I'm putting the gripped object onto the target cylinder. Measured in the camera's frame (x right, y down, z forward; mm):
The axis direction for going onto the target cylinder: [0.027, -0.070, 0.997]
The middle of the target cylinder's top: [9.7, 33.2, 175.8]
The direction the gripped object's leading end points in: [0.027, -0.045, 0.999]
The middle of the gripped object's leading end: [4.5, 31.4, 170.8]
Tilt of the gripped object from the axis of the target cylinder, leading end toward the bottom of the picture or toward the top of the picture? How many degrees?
Down, 1°
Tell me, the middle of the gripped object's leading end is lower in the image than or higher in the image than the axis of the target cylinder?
Higher
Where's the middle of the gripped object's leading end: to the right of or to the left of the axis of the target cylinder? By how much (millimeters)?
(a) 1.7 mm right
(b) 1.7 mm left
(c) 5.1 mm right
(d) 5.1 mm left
d
